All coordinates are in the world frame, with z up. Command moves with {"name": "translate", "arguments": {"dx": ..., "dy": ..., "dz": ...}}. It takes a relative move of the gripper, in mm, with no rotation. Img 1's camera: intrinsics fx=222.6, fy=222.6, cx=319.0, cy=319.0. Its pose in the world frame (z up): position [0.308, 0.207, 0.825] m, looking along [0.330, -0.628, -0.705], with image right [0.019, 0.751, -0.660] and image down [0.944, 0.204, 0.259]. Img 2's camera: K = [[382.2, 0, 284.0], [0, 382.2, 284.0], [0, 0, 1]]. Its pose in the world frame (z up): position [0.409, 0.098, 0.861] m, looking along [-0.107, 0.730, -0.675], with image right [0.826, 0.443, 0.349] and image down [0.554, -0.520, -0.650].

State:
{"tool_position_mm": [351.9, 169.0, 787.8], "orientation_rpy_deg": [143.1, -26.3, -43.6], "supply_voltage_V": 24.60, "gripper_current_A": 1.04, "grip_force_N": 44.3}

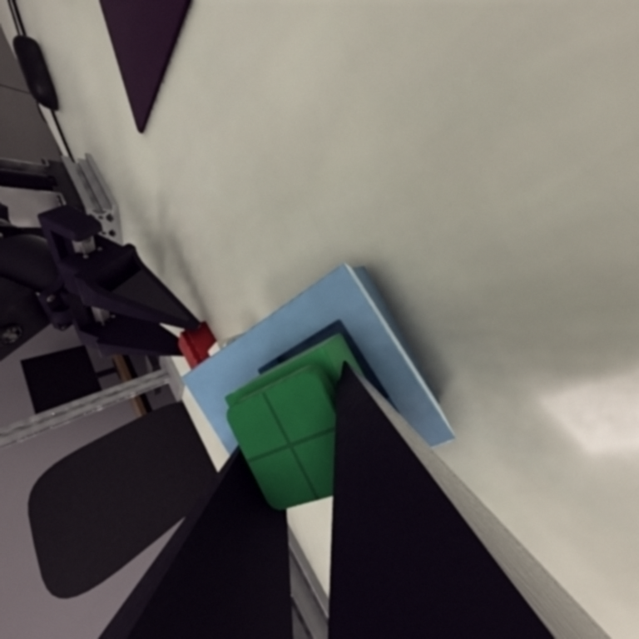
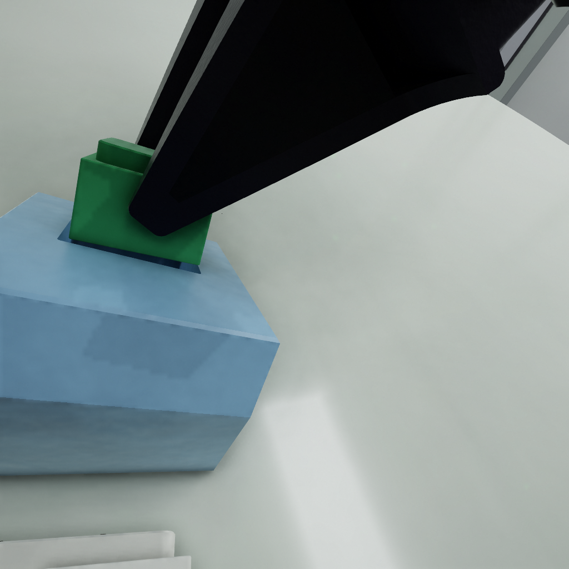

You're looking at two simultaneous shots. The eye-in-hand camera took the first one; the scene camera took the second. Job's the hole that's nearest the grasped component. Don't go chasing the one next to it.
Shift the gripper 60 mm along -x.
{"name": "translate", "arguments": {"dx": -60.0, "dy": 0.0, "dz": 0.0}}
